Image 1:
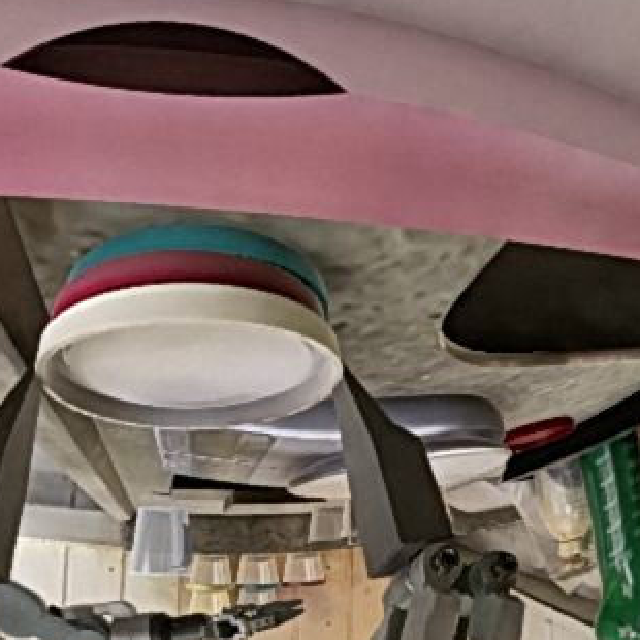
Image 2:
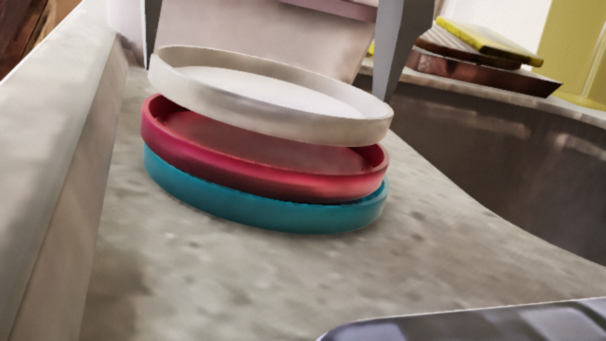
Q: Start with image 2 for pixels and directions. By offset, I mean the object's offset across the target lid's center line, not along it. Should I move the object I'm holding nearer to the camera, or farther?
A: I should move it nearer.

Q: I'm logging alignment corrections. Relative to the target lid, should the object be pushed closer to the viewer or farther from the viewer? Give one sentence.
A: It should be pushed closer to the viewer.

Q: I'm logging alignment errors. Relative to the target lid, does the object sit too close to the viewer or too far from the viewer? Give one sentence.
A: It sits too far from the viewer.

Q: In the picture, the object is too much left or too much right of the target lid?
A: Too much left
